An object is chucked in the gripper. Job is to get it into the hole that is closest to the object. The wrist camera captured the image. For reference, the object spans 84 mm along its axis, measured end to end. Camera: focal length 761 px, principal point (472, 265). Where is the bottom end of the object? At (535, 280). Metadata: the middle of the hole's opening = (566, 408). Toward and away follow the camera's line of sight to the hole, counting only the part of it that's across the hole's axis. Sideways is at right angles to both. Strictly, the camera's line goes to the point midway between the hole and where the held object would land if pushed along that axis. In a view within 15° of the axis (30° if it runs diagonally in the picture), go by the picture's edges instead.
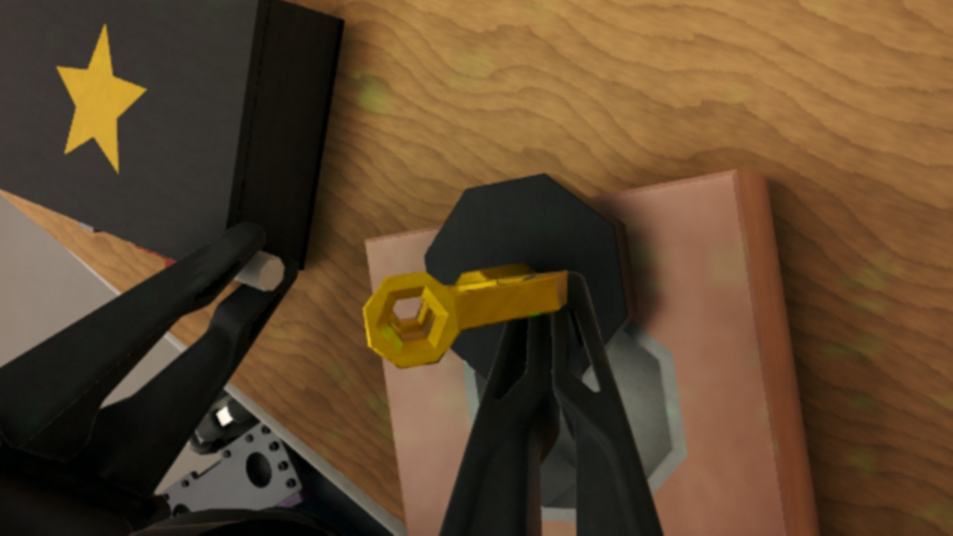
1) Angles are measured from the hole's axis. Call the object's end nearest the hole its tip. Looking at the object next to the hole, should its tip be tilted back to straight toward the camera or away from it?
Its tip should be tilted back toward the camera.

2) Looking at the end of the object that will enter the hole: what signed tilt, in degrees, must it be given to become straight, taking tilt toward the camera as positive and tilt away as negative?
4.4°

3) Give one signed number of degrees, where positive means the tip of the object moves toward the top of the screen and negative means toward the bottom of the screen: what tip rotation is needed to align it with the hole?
-1.8

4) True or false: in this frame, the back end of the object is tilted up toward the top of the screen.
False

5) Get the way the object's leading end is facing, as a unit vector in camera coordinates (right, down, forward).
[0.43, -0.07, 0.90]

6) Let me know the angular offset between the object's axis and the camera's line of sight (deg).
21.6°

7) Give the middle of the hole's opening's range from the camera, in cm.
18.1 cm

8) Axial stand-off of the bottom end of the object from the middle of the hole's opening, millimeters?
2 mm

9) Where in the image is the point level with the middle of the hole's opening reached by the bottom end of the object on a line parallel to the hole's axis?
(538, 279)

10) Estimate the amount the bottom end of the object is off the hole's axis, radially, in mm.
31 mm
